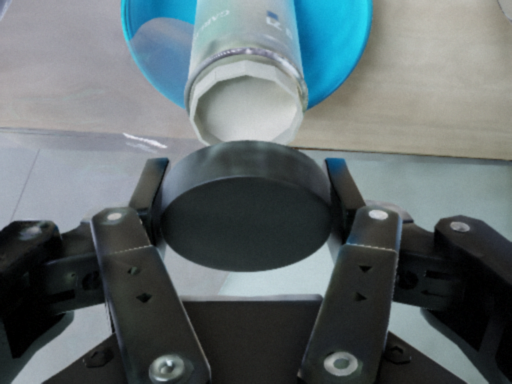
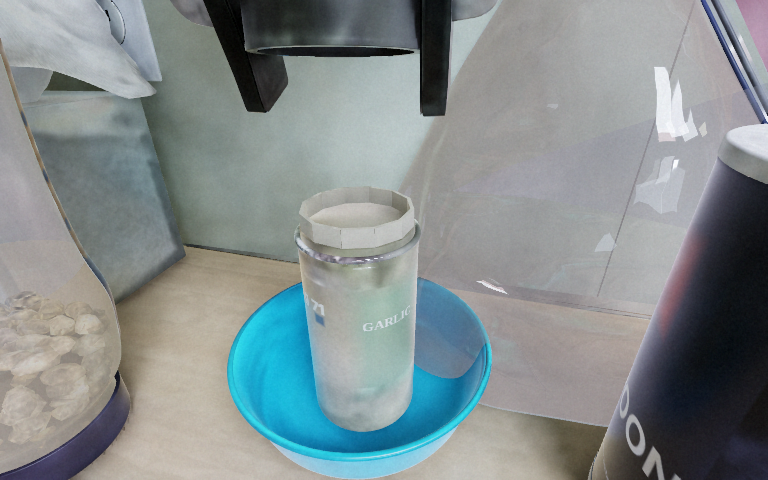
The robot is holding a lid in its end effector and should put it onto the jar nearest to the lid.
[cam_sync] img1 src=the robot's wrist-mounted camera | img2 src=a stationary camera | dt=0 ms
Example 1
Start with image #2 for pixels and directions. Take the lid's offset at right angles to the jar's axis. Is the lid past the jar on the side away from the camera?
No
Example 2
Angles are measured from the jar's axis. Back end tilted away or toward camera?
away
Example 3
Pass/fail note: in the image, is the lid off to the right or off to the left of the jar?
Off to the left
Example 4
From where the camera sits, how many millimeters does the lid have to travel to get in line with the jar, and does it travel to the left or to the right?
3.8 mm, to the right
